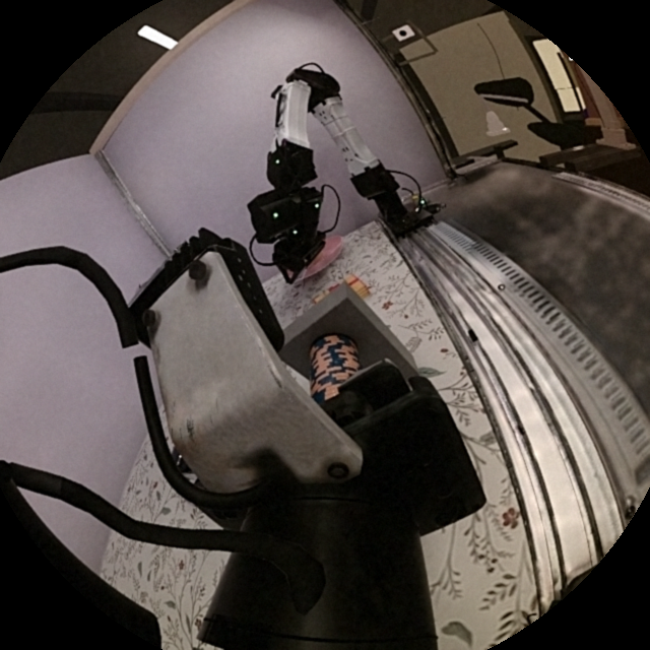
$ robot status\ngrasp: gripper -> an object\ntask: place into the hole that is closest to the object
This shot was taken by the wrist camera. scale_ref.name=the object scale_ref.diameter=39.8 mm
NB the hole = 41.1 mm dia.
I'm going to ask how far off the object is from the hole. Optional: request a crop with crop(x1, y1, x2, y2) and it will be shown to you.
crop(280, 320, 390, 430)
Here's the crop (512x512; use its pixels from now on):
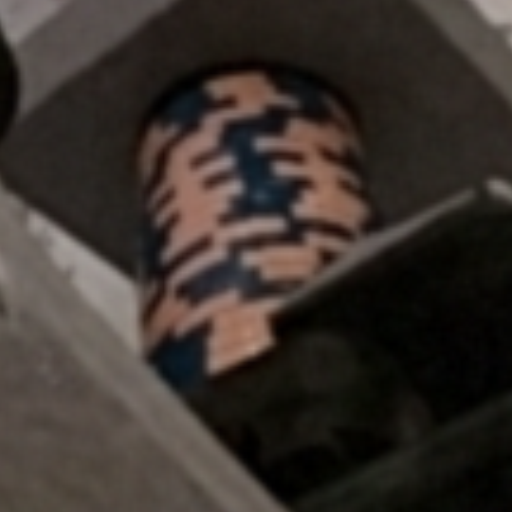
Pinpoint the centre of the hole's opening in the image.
(250, 150)
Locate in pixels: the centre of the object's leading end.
(250, 172)
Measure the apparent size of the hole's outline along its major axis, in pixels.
228 px
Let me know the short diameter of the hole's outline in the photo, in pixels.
171 px
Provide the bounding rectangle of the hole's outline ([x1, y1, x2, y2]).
[136, 59, 364, 231]
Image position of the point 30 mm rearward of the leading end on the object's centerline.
(267, 278)
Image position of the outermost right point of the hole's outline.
(365, 147)
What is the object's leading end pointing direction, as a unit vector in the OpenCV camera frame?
[-0.06, -0.44, 0.90]
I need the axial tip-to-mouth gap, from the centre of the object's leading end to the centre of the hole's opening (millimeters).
6.0 mm
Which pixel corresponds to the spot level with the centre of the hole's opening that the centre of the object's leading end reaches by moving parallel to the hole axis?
(250, 149)
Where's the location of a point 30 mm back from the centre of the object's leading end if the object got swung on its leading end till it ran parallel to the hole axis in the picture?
(253, 301)
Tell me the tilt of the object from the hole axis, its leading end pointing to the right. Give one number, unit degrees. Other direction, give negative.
-4
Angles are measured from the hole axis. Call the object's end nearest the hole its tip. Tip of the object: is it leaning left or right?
Left.
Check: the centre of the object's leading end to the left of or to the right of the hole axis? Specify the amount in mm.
Left, 0.1 mm
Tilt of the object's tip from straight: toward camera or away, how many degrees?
Away, 9°
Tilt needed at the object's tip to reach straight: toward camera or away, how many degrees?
Toward, 9°
